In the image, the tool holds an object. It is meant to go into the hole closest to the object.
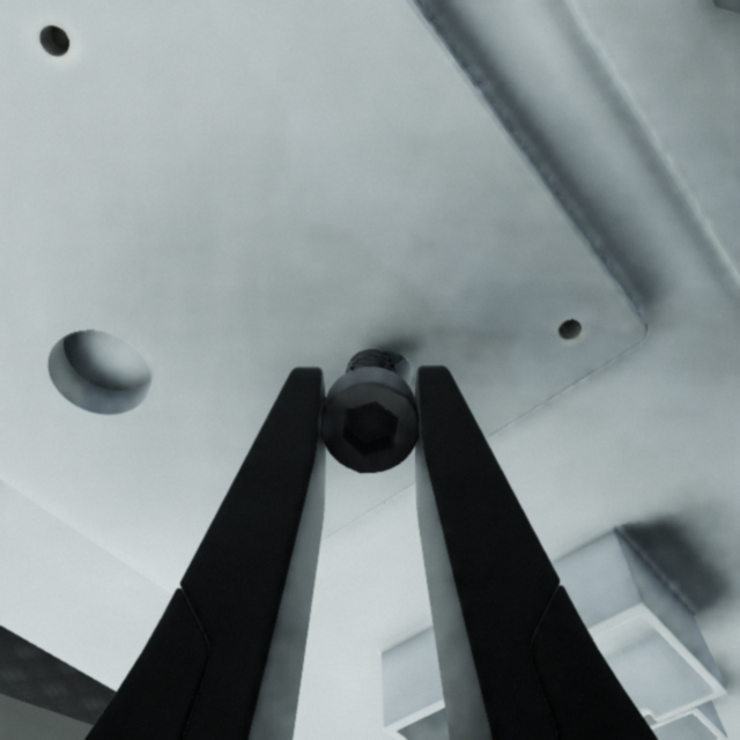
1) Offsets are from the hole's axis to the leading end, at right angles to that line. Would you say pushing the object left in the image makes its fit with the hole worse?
Yes
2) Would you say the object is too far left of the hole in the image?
Yes
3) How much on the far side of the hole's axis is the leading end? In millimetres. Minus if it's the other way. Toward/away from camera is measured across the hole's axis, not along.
-2
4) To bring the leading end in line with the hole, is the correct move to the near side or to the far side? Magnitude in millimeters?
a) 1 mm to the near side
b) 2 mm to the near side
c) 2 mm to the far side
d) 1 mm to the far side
c
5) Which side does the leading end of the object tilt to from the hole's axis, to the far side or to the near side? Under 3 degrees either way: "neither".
far side
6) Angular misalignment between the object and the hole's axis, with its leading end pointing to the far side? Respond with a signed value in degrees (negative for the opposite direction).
18
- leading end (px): (370, 372)
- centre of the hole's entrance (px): (386, 374)
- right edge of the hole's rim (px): (412, 372)
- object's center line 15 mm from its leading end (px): (370, 399)
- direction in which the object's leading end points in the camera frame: [0.00, -0.26, 0.97]
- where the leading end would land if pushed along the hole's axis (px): (370, 362)
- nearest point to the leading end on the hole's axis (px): (387, 383)
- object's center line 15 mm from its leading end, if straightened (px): (372, 426)
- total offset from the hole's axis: 4 mm
